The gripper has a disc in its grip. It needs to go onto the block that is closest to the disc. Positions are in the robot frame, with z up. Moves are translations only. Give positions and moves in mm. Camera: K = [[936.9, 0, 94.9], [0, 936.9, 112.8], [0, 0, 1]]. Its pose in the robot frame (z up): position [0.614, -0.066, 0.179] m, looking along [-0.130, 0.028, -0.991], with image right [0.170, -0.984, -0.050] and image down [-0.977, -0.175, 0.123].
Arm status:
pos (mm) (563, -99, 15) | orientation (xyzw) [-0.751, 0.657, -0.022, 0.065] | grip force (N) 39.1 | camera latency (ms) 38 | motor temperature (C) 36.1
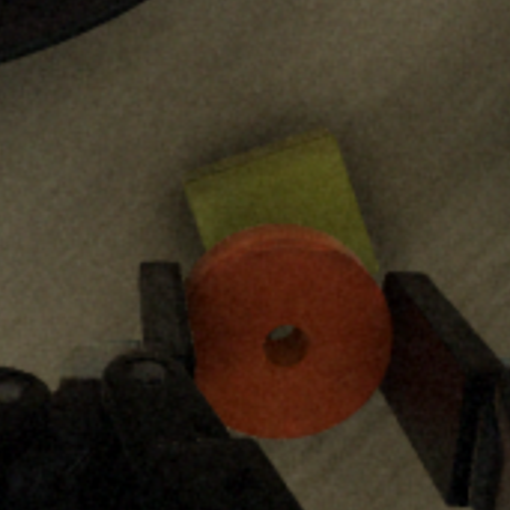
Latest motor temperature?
36.1 C
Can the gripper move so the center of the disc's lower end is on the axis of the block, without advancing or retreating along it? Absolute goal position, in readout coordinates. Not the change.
(575, -101, 15)
